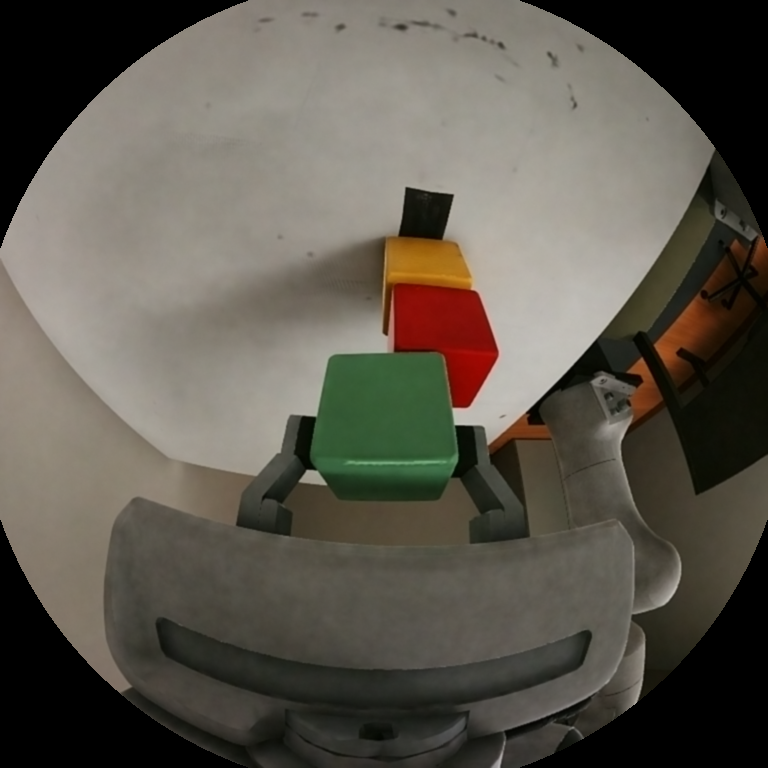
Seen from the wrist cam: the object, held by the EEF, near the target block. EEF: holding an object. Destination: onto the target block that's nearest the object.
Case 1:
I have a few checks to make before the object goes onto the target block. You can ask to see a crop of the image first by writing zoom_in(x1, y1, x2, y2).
zoom_in(210, 210, 610, 610)
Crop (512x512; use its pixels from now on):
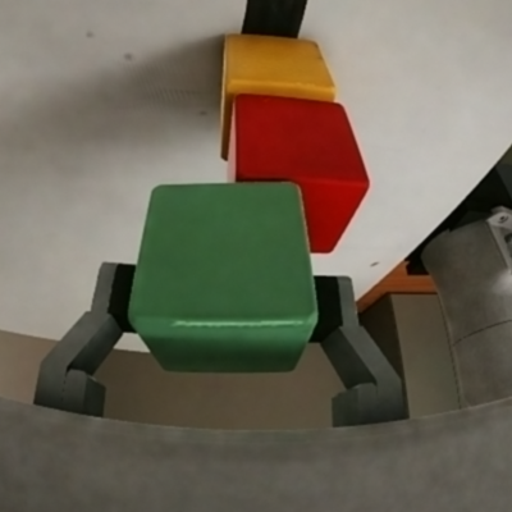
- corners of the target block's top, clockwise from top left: (235, 175), (373, 185), (332, 255), (225, 252)
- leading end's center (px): (227, 227)
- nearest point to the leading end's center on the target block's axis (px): (293, 227)
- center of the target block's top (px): (292, 222)
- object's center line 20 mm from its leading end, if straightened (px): (227, 276)
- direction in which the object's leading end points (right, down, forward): [0.02, -0.78, 0.63]
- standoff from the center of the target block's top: 2.3 mm
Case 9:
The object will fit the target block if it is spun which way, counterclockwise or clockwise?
clockwise
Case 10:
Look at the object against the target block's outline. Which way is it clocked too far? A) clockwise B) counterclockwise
B
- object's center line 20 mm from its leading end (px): (227, 274)
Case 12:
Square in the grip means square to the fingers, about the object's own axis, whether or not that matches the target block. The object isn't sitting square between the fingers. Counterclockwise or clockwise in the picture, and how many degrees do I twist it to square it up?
Clockwise, 7°
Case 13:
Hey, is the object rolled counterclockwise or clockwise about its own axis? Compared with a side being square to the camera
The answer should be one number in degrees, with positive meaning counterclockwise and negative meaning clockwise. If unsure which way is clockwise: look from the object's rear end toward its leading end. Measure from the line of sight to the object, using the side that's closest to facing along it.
+3
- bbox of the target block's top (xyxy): [225, 175, 373, 255]
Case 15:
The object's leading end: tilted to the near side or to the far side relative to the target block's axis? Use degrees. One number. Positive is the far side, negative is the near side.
+4
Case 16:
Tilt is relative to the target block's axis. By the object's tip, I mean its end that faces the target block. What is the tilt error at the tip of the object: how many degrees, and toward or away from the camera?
4° away from the camera
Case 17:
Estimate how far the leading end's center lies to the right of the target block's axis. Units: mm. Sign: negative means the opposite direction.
-23.9
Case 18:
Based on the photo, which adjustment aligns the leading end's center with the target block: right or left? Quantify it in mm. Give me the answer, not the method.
23.9 mm right
